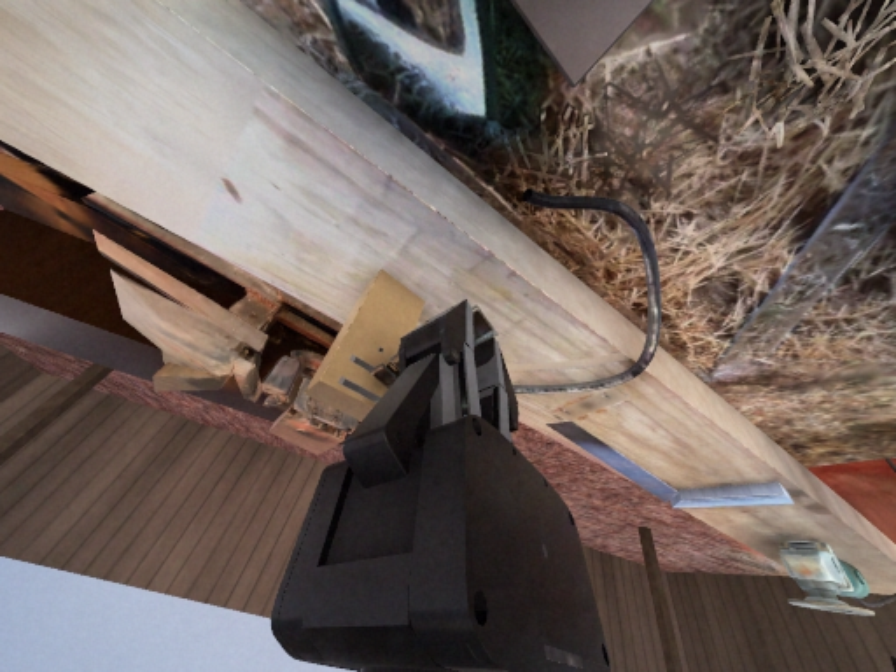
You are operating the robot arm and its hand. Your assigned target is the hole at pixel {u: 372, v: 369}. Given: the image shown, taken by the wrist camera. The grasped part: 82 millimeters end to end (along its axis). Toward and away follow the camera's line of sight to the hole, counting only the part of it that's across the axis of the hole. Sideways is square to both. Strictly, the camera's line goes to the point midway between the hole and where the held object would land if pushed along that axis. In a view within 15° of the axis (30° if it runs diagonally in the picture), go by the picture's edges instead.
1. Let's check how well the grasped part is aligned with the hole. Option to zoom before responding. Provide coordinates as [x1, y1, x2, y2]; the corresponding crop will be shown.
[300, 220, 530, 450]
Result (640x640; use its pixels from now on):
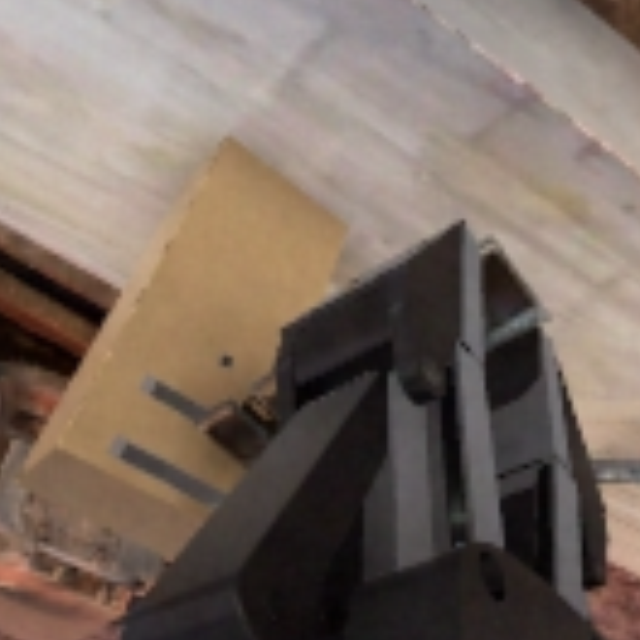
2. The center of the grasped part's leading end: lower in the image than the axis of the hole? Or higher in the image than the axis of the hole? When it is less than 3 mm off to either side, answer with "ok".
lower
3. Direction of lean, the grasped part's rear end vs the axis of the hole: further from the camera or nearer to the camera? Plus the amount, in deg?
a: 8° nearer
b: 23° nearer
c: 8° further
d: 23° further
d
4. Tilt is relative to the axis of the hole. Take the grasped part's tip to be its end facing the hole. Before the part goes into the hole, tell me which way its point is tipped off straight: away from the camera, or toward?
Toward
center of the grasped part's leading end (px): (232, 454)
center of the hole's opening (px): (203, 416)
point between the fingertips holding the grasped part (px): (457, 316)
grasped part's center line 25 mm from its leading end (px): (314, 406)
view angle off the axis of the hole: 34°
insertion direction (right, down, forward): [-0.65, 0.40, 0.64]
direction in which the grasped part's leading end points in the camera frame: [-0.82, 0.49, 0.29]
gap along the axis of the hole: 3.5 mm
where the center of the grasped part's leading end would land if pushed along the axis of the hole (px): (225, 458)
